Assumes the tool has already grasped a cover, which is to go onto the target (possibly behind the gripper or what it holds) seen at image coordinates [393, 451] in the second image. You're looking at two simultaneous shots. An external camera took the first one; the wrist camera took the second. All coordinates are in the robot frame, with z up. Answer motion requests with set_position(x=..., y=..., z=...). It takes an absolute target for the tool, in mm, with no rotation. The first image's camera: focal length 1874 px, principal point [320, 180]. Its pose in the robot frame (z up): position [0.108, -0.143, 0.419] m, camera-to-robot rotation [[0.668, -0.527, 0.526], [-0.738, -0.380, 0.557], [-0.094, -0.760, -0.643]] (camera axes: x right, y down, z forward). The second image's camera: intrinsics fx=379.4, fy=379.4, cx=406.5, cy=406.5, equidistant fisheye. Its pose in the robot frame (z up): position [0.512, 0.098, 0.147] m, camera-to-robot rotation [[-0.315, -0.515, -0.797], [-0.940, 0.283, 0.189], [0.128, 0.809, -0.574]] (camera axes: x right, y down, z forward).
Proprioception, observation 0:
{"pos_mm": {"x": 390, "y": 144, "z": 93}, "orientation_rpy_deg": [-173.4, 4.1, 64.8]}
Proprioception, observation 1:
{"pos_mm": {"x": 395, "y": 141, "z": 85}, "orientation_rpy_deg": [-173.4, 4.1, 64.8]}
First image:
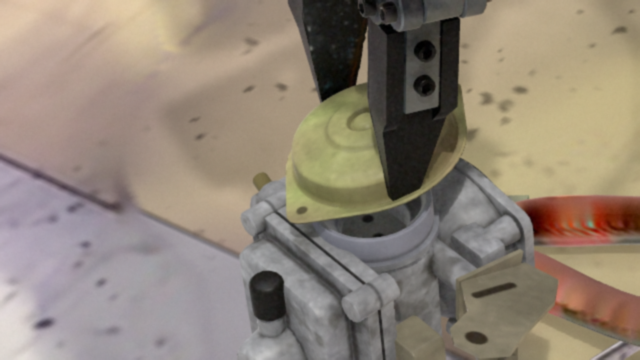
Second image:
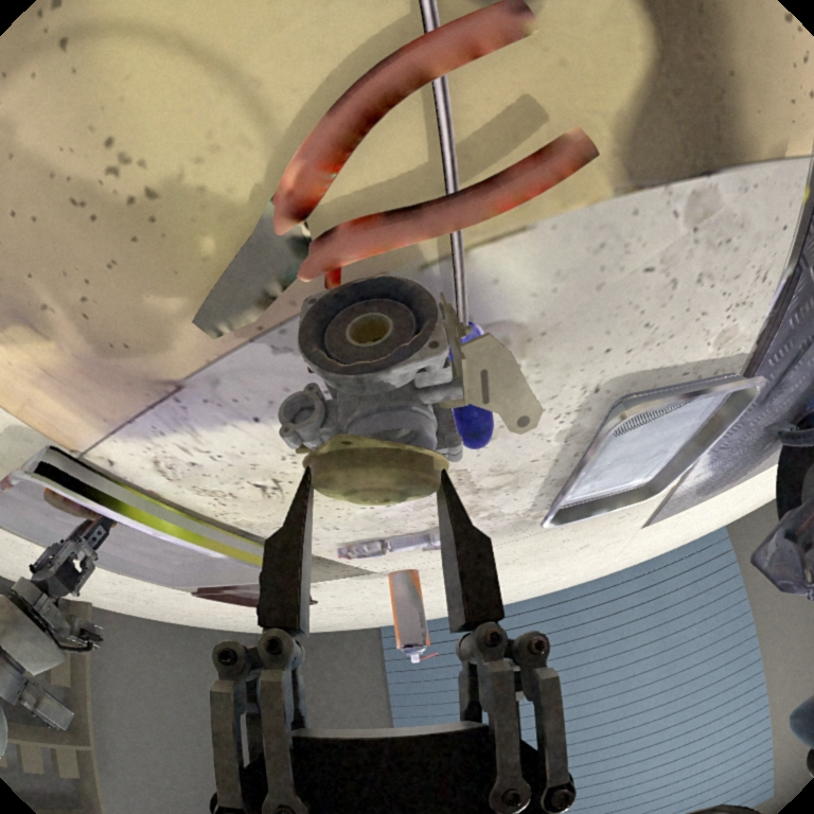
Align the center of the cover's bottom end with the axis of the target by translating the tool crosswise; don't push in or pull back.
set_position(x=386, y=136, z=85)

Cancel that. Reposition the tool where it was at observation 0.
set_position(x=390, y=144, z=93)
